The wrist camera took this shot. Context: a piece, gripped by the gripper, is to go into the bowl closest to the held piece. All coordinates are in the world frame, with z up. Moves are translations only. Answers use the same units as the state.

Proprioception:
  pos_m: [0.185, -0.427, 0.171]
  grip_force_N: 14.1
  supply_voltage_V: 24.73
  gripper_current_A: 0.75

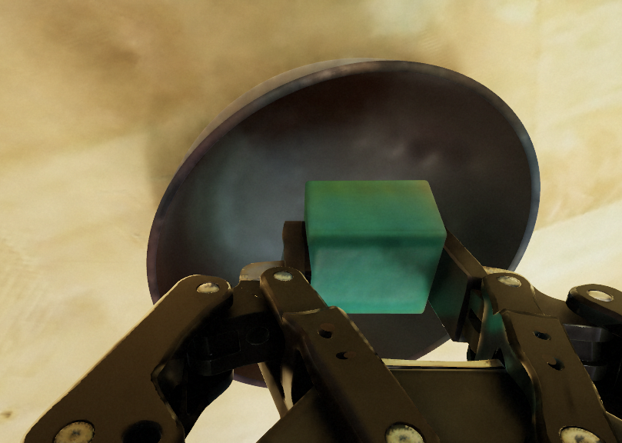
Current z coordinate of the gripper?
0.171 m
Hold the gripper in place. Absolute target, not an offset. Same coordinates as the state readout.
[0.185, -0.427, 0.171]
